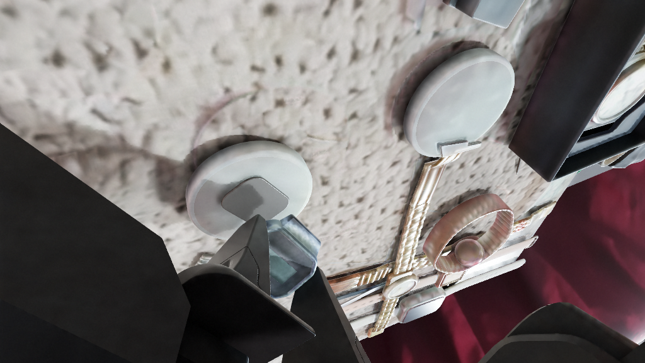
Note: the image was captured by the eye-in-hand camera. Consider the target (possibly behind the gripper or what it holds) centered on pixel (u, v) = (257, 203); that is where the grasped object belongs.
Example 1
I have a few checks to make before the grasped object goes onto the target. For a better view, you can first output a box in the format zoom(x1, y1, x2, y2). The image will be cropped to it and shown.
zoom(140, 120, 350, 330)
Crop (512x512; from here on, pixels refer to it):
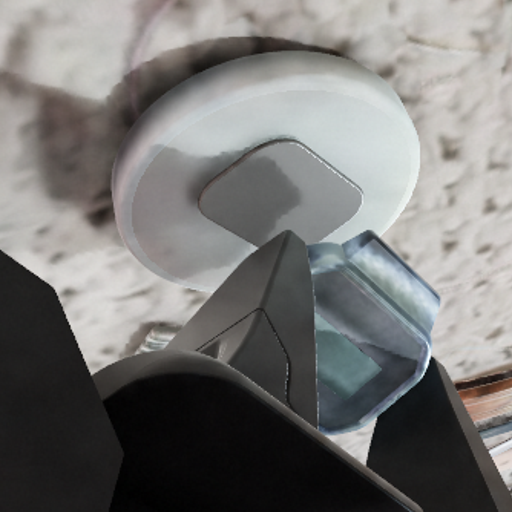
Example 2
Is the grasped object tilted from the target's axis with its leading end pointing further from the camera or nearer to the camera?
further
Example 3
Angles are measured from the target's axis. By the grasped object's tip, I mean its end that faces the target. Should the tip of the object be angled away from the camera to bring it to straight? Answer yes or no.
no
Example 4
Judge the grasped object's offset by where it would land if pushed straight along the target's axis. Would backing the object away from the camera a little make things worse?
Yes
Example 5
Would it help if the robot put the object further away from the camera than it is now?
No
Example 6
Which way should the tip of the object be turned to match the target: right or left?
Left
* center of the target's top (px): (285, 203)
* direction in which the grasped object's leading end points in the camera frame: [-0.28, -0.39, 0.88]
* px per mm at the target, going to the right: 5.5
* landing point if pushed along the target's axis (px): (295, 242)
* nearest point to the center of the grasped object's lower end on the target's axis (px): (315, 292)
